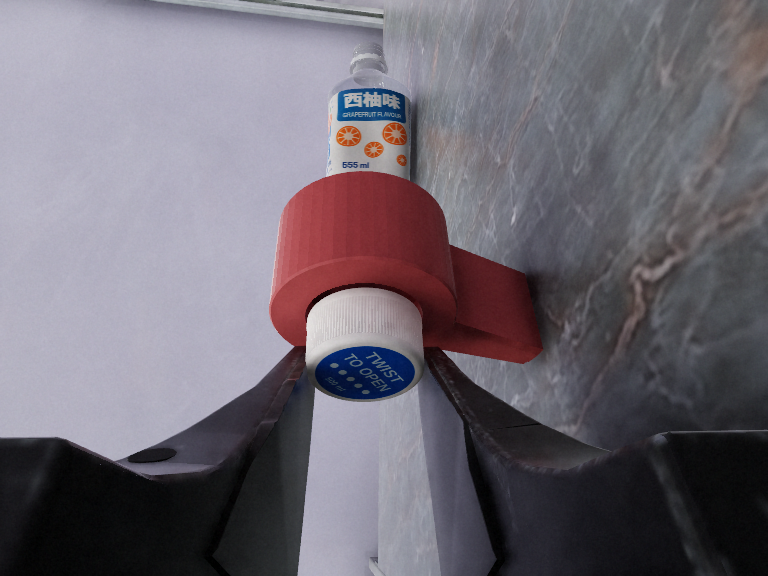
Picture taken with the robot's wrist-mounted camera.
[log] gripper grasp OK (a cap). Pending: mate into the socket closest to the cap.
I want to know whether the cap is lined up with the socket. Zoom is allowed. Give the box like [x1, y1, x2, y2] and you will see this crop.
[260, 230, 470, 440]
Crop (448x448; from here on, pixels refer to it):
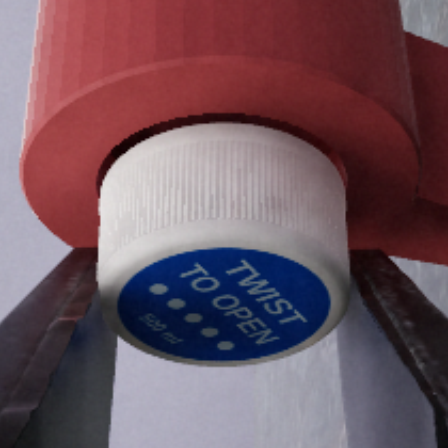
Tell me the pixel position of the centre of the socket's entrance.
(222, 188)
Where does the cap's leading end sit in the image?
(223, 201)
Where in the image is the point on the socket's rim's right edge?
(346, 187)
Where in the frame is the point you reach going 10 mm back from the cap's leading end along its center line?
(223, 268)
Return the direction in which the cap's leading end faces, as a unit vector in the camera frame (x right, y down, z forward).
[-0.03, -0.76, 0.65]
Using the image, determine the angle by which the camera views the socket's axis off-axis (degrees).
57
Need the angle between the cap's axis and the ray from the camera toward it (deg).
53
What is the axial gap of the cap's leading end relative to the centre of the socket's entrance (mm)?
2.0
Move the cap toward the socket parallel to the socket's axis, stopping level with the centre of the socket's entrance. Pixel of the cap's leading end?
(223, 188)
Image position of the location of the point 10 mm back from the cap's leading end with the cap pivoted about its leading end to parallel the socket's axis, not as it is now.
(224, 271)
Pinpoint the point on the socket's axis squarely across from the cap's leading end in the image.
(222, 202)
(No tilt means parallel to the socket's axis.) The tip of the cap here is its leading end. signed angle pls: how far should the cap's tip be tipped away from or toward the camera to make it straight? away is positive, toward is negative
-4°
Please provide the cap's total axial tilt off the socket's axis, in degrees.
4
